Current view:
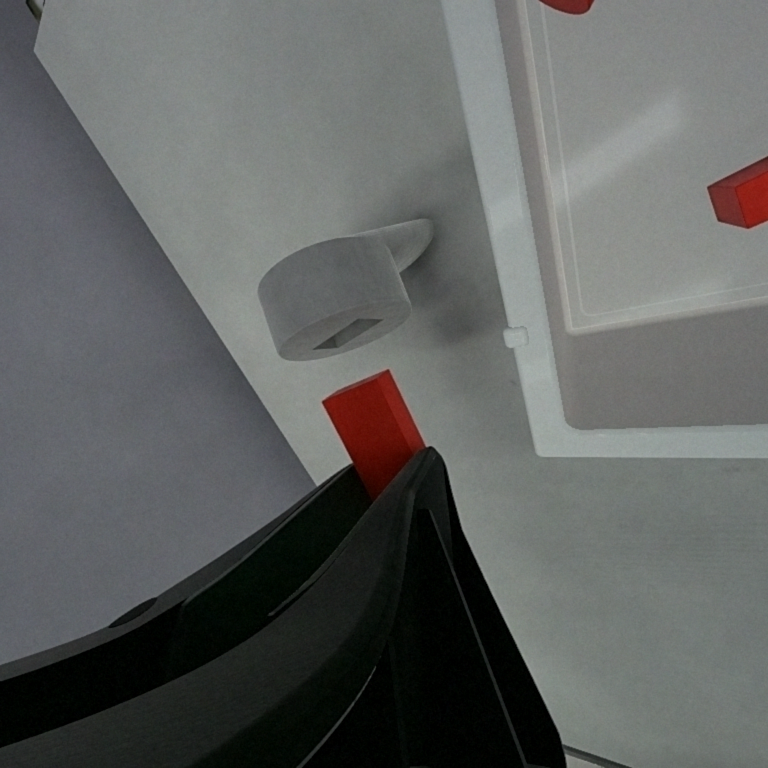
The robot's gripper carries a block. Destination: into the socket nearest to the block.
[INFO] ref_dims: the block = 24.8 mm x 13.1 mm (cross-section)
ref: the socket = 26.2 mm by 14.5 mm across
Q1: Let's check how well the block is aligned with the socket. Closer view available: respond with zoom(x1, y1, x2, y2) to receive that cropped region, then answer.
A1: zoom(190, 270, 420, 500)
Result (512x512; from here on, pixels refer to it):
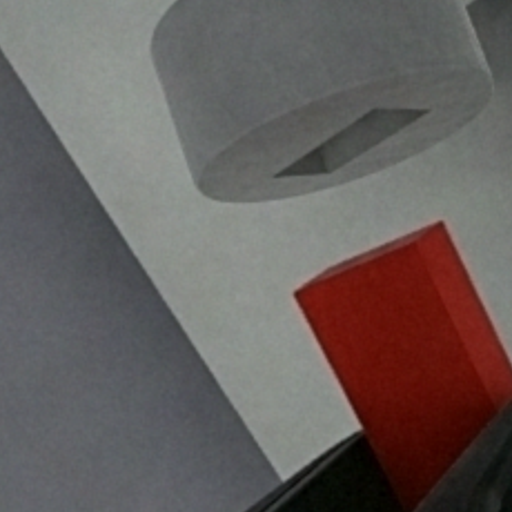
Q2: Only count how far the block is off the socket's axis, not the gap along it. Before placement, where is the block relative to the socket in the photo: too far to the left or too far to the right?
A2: It's too far to the left.
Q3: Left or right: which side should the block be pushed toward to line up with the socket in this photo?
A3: right
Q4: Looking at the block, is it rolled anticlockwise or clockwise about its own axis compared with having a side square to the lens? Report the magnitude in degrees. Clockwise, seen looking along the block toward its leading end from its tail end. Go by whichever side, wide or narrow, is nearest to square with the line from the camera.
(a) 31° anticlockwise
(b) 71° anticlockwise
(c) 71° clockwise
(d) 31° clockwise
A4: a
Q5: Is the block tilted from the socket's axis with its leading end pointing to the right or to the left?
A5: Left
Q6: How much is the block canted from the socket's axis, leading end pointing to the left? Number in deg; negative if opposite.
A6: 6
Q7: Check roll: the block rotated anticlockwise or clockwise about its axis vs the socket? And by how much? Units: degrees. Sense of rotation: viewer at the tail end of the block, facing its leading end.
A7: 10° clockwise
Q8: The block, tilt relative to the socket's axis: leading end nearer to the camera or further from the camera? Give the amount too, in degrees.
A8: 14° nearer
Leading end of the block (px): (367, 255)
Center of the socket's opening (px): (350, 144)
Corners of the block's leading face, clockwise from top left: (290, 293), (328, 267), (443, 218), (414, 241)
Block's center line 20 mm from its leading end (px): (419, 361)
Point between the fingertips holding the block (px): (432, 415)
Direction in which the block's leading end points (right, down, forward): [-0.43, -0.89, -0.14]
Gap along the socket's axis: 19 mm
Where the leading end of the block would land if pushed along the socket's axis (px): (329, 152)
